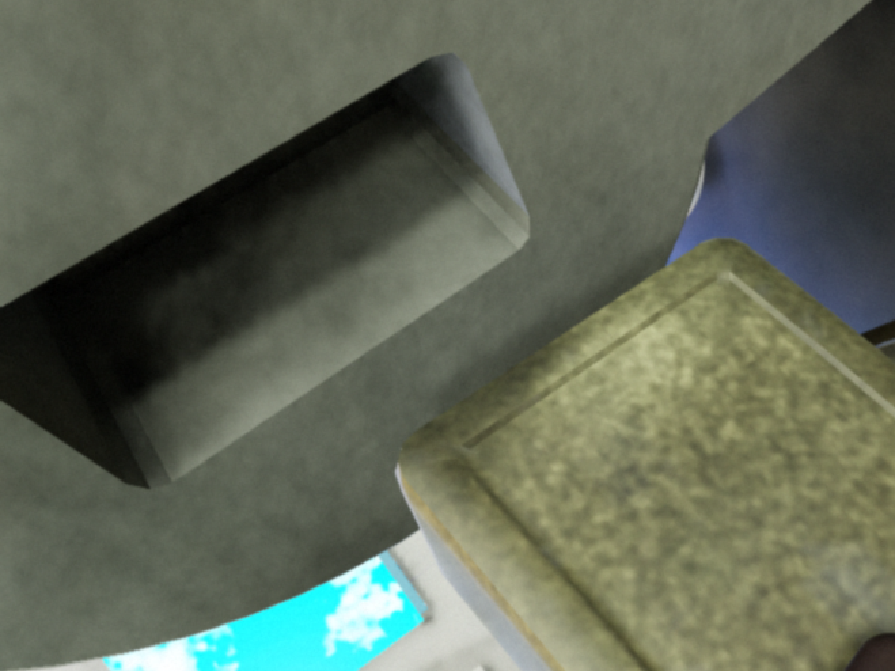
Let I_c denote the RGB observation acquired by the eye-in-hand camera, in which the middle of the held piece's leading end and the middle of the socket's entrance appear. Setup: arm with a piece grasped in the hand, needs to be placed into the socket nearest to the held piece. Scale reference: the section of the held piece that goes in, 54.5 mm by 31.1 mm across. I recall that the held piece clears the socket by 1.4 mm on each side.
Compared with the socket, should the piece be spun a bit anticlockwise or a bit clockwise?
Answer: anticlockwise

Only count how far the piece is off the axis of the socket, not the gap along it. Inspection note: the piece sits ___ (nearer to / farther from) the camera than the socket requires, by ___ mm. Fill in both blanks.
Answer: Farther from, 27.9 mm

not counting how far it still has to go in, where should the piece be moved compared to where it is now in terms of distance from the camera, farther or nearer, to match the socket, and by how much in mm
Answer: nearer, 27.9 mm

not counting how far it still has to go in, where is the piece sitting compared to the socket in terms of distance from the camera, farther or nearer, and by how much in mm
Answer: farther, 27.9 mm

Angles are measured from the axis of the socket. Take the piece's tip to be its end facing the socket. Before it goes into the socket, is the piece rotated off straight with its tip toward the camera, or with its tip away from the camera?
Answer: It's rotated with its tip toward the camera.

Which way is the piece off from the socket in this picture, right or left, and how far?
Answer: Right, 18.2 mm

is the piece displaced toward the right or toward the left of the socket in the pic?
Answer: toward the right
